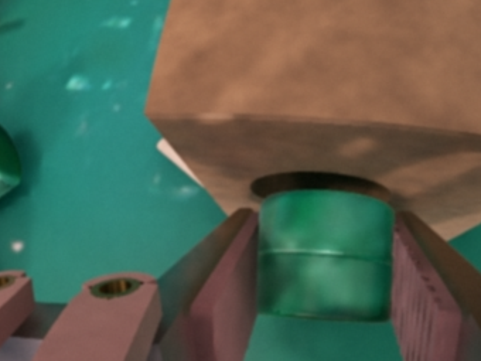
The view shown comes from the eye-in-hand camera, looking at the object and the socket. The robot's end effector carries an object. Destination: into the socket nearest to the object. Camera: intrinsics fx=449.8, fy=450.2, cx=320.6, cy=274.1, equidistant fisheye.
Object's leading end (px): [327, 205]
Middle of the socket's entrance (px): [320, 193]
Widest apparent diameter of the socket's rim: 143 px
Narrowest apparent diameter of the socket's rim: 37 px
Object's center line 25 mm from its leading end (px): [320, 312]
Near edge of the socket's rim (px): [321, 171]
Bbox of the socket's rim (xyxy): [249, 171, 392, 209]
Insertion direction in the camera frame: [0.06, -0.99, 0.09]
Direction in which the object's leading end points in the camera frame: [0.07, -0.99, 0.08]
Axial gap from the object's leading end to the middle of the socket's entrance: 3.0 mm
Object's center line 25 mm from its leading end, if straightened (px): [321, 312]
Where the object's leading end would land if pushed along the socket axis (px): [328, 193]
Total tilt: 1 degree
